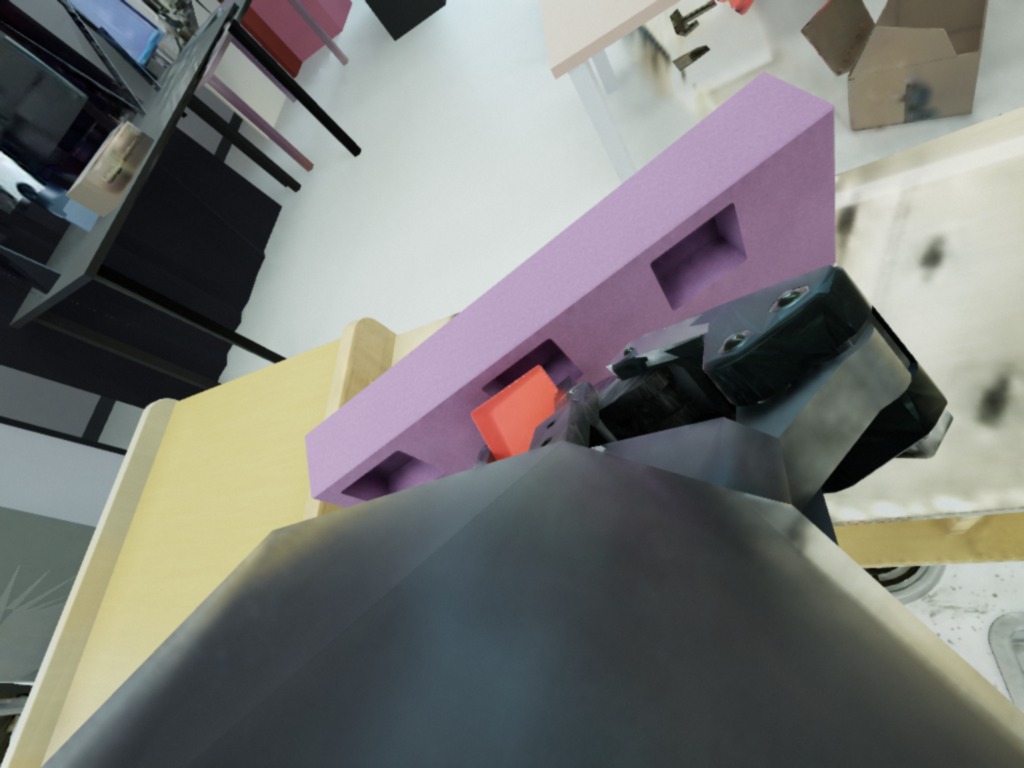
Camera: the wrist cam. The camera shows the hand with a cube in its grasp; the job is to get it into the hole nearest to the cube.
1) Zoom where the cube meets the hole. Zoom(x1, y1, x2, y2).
zoom(360, 240, 600, 480)
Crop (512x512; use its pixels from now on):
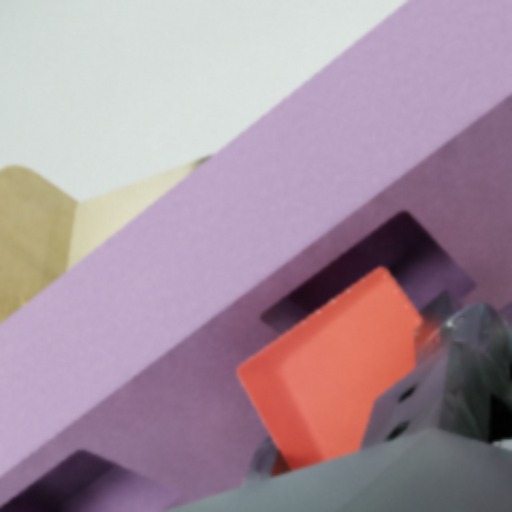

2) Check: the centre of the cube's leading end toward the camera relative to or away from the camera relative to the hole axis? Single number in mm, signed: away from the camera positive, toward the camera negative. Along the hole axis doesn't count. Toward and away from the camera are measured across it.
-4

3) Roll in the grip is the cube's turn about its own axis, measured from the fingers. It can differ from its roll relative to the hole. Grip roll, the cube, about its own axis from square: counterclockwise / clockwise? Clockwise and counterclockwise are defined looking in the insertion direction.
Clockwise

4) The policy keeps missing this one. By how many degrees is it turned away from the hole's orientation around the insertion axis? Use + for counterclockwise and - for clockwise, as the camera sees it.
-8°

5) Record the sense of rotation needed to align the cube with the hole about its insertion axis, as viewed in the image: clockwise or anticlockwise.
anticlockwise

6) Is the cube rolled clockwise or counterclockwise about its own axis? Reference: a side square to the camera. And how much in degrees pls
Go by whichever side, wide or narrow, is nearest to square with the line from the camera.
Counterclockwise, 5°

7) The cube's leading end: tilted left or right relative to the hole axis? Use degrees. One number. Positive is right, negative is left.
-6

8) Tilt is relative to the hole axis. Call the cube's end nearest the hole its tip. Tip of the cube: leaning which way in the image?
Left

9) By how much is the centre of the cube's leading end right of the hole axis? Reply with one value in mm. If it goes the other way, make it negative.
-9

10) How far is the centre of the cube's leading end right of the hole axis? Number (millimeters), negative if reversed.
-9

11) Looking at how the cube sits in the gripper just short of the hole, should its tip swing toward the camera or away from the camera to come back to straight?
Its tip should swing 4° away from the camera.

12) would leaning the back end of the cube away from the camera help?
no

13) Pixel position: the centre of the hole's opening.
(372, 301)

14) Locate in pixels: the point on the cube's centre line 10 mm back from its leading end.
(365, 392)

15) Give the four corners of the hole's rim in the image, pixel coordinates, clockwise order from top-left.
(256, 317), (404, 207), (478, 286), (345, 380)

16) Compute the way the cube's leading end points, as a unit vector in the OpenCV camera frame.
[-0.45, -0.70, 0.55]

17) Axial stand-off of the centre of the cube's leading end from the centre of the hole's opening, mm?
9 mm

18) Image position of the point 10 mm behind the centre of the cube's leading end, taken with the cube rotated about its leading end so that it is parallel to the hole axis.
(358, 393)
